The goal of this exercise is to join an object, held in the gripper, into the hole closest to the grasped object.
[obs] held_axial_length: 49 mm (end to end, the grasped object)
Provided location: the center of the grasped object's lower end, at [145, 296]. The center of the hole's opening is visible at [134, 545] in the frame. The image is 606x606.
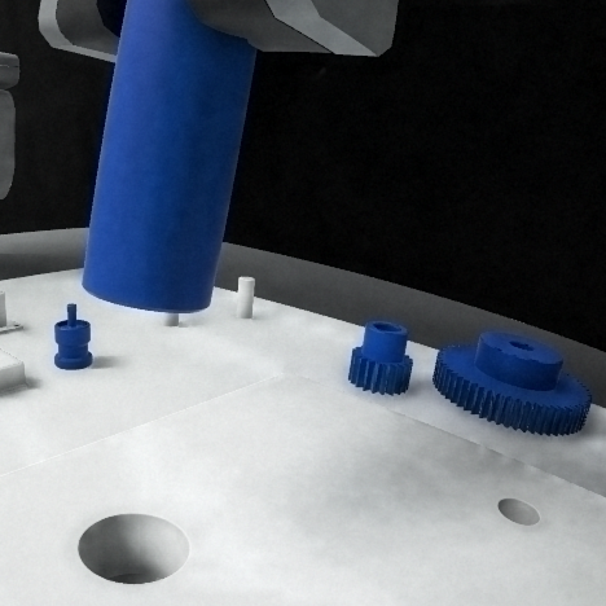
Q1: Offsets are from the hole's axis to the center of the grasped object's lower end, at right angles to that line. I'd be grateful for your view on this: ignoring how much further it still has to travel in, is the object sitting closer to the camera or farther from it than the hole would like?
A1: farther
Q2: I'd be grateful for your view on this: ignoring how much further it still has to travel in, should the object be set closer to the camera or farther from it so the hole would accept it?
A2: closer
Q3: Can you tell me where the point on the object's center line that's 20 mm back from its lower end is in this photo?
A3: [172, 136]
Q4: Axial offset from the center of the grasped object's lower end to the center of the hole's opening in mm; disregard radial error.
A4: 37.7 mm
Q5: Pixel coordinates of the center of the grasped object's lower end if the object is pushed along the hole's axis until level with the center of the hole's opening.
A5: [142, 539]
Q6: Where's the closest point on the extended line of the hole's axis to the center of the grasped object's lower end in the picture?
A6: [134, 299]
